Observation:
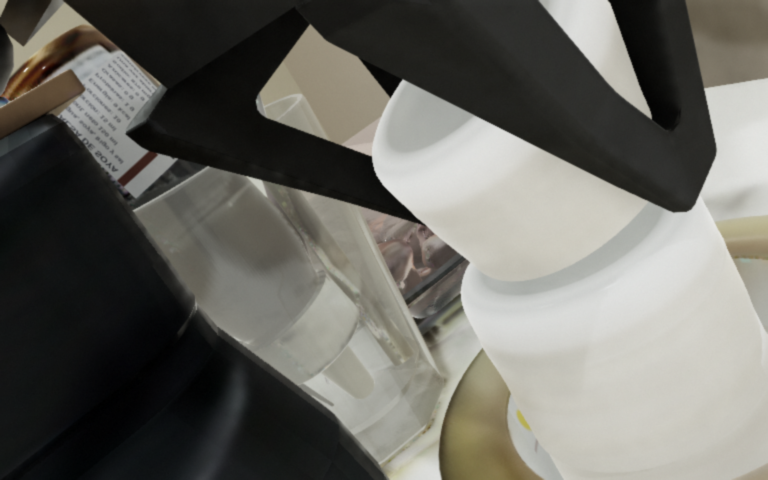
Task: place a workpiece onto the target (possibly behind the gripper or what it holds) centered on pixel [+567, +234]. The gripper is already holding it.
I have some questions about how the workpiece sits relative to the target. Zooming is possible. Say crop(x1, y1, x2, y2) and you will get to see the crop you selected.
crop(318, 0, 768, 450)
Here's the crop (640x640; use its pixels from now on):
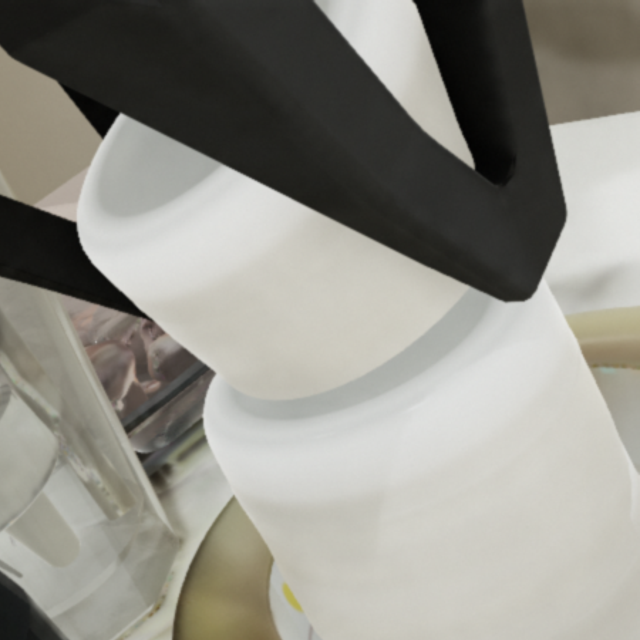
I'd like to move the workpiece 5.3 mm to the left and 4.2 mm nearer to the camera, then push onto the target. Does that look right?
Not yet. Tilt the workpiece's top 16° to the right and 12° further from the camera, pivoting on its lower end. Then make that move, and push it straight on.
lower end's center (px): (351, 243)
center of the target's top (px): (354, 333)
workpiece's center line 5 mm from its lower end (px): (330, 221)
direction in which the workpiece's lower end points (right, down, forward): [0.71, 0.57, 0.42]
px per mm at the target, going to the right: 7.1
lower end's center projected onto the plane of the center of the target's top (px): (383, 306)
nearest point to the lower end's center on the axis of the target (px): (321, 269)
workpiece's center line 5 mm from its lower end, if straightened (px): (336, 213)
